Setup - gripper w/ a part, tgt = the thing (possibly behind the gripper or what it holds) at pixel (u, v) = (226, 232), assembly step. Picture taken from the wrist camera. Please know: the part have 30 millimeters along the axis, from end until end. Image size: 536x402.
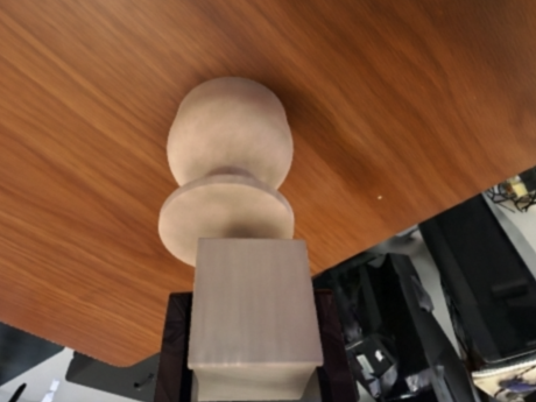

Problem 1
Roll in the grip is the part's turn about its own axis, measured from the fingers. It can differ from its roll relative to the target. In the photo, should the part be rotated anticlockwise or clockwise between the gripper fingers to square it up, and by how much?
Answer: It should be rotated 3° anticlockwise between the fingers.
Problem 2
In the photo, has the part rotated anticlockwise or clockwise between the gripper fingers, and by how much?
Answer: It has rotated 3° clockwise between the fingers.
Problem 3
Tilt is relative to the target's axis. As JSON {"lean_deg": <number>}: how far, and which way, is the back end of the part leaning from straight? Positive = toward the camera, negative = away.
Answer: {"lean_deg": -7}
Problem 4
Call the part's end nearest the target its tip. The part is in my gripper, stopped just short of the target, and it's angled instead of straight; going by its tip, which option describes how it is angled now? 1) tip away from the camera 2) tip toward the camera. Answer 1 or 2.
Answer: 2
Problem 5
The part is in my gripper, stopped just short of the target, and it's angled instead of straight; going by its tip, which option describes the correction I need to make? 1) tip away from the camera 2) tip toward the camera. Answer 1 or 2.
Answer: 1
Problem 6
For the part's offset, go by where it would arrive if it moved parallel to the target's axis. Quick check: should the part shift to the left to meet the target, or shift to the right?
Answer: It should shift to the left.
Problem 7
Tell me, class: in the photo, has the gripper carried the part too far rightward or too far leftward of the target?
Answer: It has carried it too far rightward.
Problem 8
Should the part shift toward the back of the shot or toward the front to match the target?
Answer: Toward the front
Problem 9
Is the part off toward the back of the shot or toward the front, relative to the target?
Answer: Toward the back
